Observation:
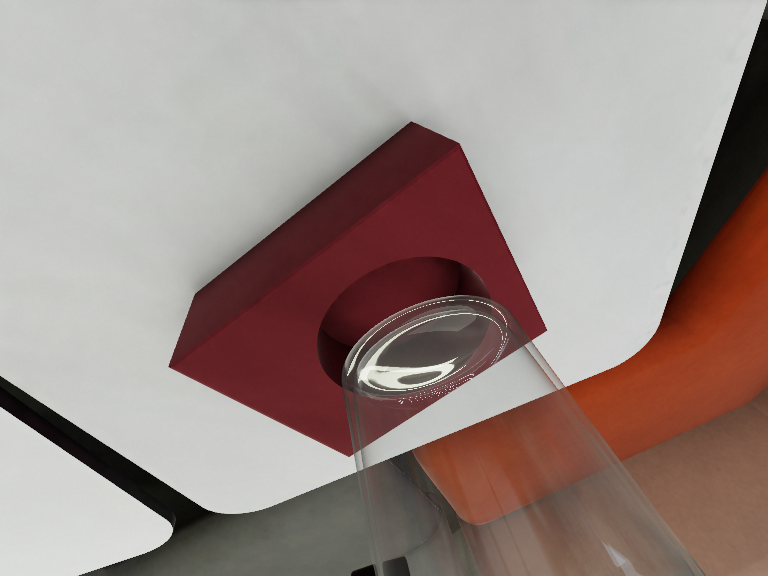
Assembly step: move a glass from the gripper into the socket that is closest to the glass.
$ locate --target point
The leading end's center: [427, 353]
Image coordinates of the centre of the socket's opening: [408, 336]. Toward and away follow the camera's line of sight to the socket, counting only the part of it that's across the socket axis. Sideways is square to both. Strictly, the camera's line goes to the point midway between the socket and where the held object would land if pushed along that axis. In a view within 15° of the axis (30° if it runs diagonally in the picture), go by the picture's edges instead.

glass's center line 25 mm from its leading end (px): [449, 406]
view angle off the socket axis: 47 degrees
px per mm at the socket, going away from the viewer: 1.6
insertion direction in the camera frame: [-0.25, -0.55, 0.80]
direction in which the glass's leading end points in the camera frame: [-0.26, -0.69, 0.68]
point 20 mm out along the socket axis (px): [424, 370]
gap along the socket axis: 7.9 mm
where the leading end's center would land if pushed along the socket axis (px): [421, 341]
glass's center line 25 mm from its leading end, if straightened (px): [451, 400]
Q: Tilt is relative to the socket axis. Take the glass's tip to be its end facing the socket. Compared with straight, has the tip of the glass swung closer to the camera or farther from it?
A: closer
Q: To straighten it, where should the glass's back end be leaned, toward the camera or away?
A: It should be leaned toward the camera.
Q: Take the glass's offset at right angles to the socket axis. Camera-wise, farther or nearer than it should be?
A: Farther
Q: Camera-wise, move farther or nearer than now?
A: Nearer
